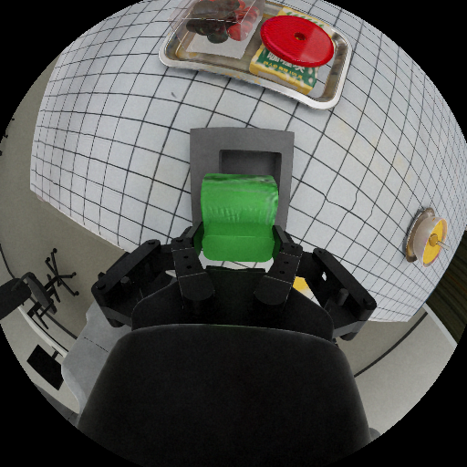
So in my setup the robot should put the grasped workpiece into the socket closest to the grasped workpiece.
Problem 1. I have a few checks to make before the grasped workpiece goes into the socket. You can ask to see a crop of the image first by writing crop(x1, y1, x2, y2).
crop(130, 110, 300, 280)
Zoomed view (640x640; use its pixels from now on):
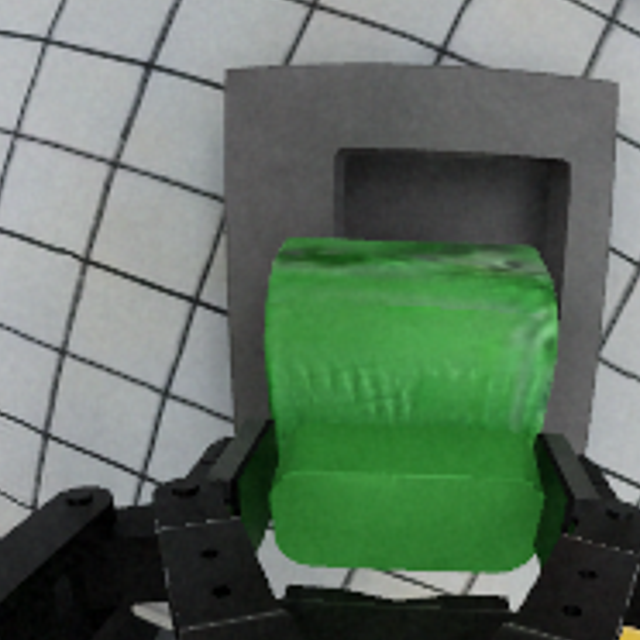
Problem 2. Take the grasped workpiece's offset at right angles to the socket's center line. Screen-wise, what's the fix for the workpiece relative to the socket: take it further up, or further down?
Take it further up on the screen.
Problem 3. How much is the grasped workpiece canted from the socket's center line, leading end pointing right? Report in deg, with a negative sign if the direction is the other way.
0
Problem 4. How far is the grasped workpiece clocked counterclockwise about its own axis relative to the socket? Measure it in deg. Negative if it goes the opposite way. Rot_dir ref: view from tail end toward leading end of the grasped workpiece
0
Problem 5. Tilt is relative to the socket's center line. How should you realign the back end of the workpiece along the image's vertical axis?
Tilt it up
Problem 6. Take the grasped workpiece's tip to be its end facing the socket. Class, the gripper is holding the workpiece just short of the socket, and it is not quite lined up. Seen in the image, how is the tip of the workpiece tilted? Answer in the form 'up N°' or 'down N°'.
up 13°
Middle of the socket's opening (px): [449, 265]
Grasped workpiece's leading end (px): [405, 348]
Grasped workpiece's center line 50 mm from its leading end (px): [401, 456]
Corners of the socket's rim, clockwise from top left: [333, 148], [571, 159], [554, 380], [332, 372]
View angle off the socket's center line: 7 degrees
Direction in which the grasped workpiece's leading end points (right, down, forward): [0.04, -0.60, 0.80]
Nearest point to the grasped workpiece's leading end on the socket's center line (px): [453, 272]
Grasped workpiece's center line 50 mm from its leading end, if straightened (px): [403, 406]
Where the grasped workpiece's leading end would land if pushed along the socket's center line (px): [406, 335]
